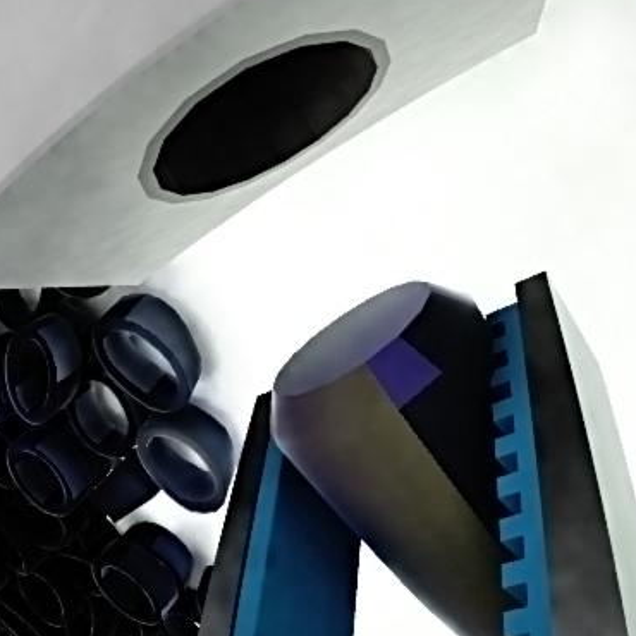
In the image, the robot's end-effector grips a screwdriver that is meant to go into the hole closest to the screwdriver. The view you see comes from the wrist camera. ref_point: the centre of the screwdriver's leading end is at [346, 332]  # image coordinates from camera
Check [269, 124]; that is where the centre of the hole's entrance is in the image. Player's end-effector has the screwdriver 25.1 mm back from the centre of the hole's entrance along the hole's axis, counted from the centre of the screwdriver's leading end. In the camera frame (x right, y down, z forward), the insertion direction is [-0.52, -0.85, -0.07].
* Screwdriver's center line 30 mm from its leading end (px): [487, 525]
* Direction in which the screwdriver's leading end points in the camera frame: [-0.54, -0.77, -0.35]
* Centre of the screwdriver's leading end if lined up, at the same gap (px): [383, 311]
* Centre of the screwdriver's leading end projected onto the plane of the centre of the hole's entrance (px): [228, 134]

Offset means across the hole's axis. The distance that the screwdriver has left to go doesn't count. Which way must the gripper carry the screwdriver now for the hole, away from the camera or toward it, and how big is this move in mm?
Away from the camera, 3.8 mm.

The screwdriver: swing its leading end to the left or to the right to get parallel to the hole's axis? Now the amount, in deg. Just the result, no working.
Right, 4°

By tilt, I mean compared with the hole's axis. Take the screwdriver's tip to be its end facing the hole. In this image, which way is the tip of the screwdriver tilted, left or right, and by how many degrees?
Left, 4 degrees

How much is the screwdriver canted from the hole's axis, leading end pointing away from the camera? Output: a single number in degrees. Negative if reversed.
-17

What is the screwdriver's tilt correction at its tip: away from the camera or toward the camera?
The tip needs 17° away from the camera.
